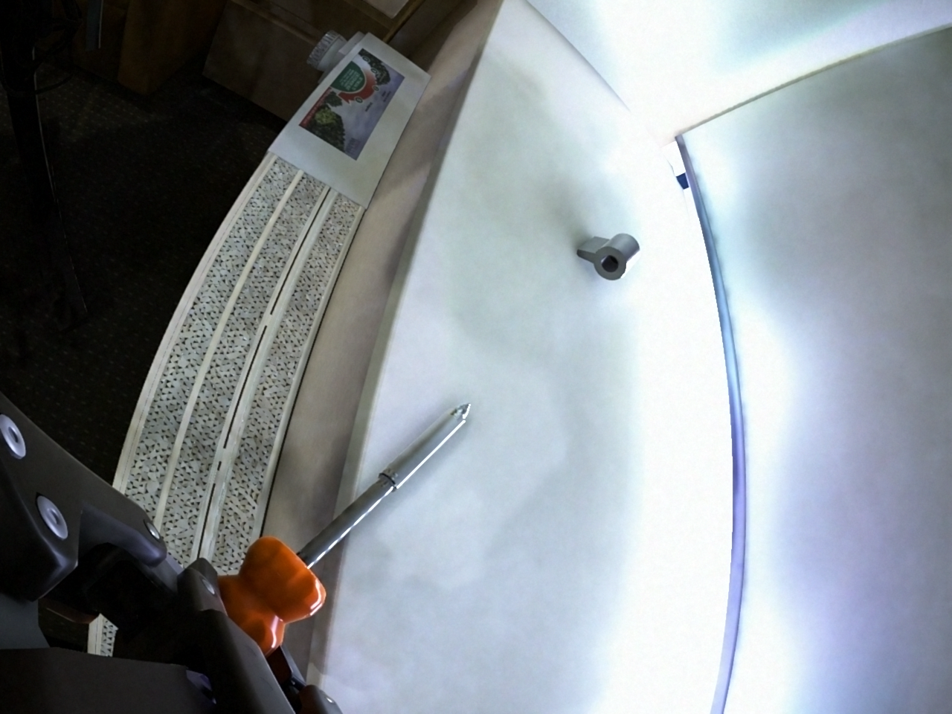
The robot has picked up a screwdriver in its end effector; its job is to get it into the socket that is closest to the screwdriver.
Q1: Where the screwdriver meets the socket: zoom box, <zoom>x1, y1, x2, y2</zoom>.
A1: <zoom>390, 200, 680, 490</zoom>
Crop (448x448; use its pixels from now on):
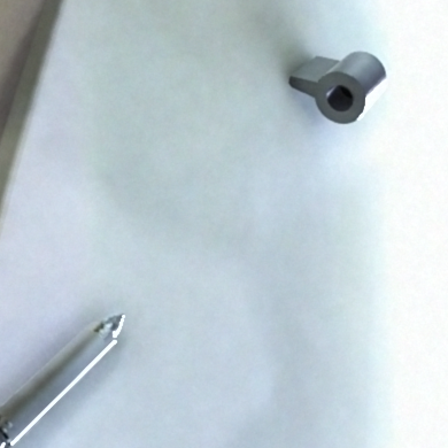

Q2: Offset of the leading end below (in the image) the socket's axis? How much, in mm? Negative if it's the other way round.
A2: 6.4

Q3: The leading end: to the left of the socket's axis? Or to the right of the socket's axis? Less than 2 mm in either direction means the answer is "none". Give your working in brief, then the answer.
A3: Leading end at [122, 314], socket at [339, 98]
Gap along the axis ≈ 181.5 mm
Pushed straight in, it lands at [330, 107]
Its miss has a component of 7.5 px to the left
Scale that way ≈ 1.92 px/mm
Offset = 7.5 / 1.92 = 3.9 mm
=> Left

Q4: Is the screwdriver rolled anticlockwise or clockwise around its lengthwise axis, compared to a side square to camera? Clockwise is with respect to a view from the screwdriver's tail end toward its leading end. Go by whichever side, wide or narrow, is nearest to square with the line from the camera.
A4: Anticlockwise

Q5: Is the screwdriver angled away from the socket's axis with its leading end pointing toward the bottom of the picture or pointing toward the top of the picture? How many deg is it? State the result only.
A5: 5 deg down

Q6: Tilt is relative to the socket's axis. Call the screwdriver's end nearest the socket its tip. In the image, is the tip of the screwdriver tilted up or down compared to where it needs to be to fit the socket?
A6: down
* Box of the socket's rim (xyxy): [326, 85, 353, 111]
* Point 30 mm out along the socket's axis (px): [320, 118]
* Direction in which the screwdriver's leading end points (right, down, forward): [0.51, -0.44, 0.74]
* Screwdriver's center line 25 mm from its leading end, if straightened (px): [70, 365]
